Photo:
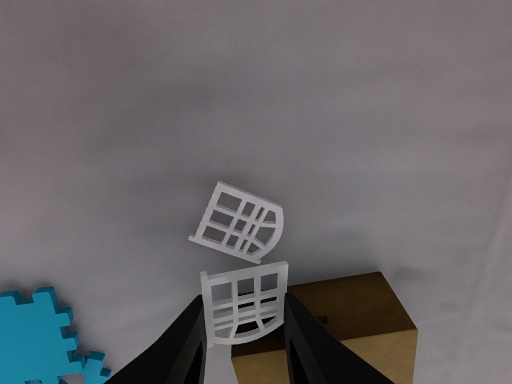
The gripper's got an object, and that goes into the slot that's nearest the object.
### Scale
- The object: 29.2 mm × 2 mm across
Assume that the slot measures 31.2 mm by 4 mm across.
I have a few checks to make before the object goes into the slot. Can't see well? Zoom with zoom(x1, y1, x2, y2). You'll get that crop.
zoom(10, 74, 320, 384)
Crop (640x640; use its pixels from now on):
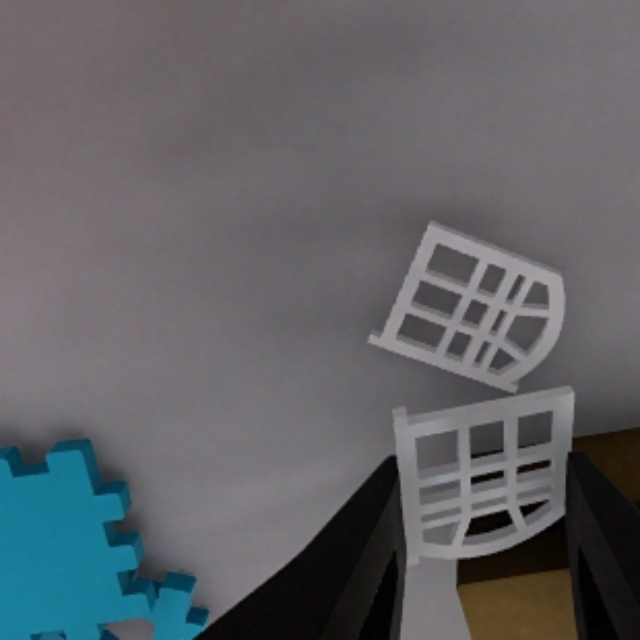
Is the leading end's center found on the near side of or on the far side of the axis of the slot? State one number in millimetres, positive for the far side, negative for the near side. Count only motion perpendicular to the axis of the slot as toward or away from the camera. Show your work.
Leading end at [488, 549], slot at [575, 519]
Gap along the axis ≈ 2.9 mm
Pushed straight in, it lands at [491, 559]
Its miss has a component of 20.4 px to the near side
Scale that way ≈ 4.62 px/mm
Offset = 20.4 / 4.62 = 4.4 mm
So: -4.4
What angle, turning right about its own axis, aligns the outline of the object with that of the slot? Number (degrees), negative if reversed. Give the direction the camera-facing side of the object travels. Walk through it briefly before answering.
Across its leading end, its midline runs from [447, 559] to [528, 539]
Matched to the slot, that would run from [446, 550] to [530, 547]
So it's rolled about 14° right
So: -14
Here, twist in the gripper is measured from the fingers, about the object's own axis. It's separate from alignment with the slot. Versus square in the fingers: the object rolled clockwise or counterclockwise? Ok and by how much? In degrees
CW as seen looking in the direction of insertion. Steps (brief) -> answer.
Across its leading end, its midline runs from [447, 559] to [528, 539]
Square in the fingers, that would run from [446, 550] to [530, 548]
So it's rolled about 15° counterclockwise
So: 15 deg counterclockwise
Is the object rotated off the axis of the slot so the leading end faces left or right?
Left
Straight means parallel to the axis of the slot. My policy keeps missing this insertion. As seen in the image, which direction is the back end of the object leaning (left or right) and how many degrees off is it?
Right, 10 degrees
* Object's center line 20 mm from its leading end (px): [487, 465]
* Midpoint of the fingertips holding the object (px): [487, 481]
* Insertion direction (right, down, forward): [0.16, 0.89, 0.43]
